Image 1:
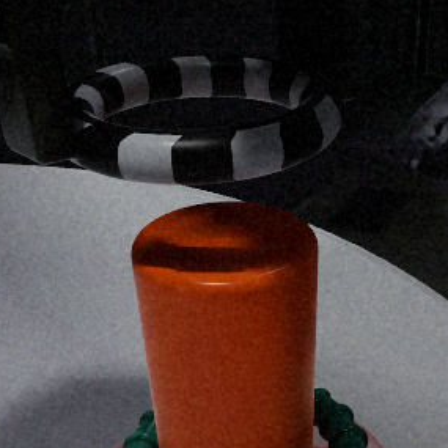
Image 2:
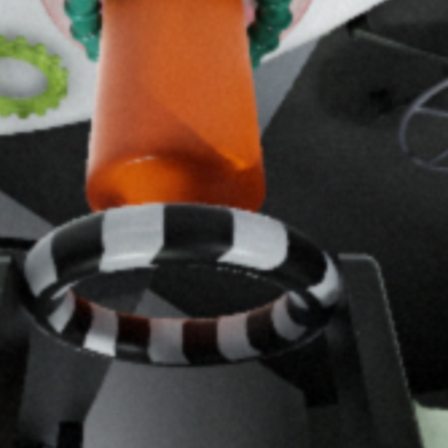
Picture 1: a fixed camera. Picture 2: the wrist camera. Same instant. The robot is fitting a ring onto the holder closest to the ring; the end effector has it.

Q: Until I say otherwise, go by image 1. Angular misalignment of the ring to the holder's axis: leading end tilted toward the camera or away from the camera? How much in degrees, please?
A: 0°
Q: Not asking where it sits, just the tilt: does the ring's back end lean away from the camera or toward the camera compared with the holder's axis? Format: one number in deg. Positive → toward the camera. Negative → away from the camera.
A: 0
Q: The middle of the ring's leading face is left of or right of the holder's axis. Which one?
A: Left
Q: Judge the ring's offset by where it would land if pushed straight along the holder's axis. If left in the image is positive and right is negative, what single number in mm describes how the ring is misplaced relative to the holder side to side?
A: +4.1 mm
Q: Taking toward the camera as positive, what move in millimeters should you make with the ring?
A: 8.2 mm
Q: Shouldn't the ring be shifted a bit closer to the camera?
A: Yes
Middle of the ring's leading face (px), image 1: (199, 135)
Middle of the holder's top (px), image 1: (225, 234)
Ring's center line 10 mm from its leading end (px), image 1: (195, 88)
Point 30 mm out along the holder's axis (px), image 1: (217, 99)
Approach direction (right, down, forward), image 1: [-0.02, 0.86, 0.51]
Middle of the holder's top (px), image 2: (175, 206)
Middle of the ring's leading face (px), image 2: (175, 271)
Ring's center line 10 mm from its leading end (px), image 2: (175, 321)
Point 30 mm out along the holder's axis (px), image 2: (176, 339)
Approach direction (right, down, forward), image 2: [0.02, -0.81, 0.59]
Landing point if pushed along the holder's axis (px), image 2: (175, 184)
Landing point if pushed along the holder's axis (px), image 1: (205, 219)
